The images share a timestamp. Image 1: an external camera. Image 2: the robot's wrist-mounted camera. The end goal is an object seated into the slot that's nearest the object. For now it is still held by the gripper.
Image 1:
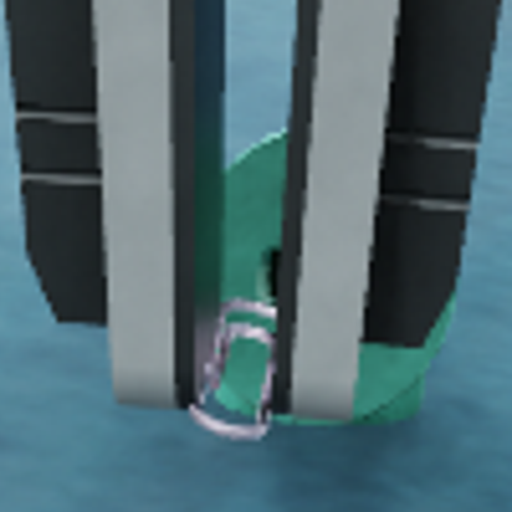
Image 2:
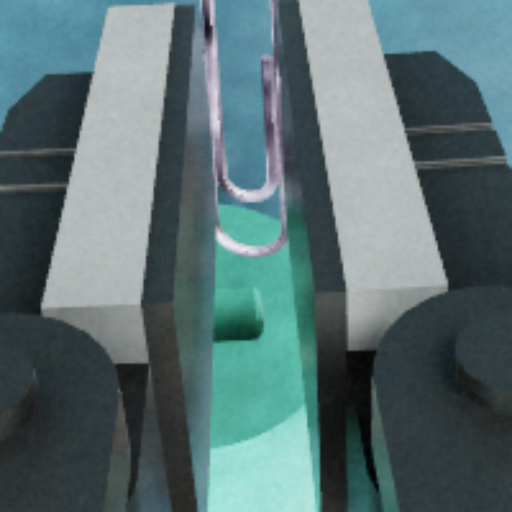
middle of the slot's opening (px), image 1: (320, 282)
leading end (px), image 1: (260, 306)
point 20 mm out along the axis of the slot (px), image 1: (314, 293)
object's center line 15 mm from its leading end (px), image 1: (246, 366)
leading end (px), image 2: (252, 256)
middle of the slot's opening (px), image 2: (198, 316)
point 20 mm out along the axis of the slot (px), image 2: (177, 182)
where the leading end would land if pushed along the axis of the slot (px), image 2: (255, 294)
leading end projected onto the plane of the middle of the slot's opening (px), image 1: (264, 302)

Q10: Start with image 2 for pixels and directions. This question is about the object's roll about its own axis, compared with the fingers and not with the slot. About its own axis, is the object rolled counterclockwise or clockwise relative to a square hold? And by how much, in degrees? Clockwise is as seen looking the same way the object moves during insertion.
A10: 12° clockwise

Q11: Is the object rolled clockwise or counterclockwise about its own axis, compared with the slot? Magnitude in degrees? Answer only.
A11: 13° clockwise

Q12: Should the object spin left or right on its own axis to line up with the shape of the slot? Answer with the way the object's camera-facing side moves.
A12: right

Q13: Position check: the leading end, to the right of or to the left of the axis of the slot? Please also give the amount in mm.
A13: 5.6 mm right

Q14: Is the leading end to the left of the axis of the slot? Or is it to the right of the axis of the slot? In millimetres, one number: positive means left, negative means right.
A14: -5.6

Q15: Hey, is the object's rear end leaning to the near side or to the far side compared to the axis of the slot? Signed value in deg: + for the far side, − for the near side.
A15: 16

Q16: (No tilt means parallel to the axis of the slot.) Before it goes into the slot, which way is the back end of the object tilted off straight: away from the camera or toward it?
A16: The back end is tilted 16° away from the camera.

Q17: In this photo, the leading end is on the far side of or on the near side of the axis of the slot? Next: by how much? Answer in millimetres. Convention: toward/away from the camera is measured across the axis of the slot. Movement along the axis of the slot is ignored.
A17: 1.7 mm to the far side

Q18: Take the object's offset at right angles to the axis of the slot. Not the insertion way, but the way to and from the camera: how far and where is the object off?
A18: 1.7 mm too far from the camera

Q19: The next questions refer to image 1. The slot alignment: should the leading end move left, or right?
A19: right
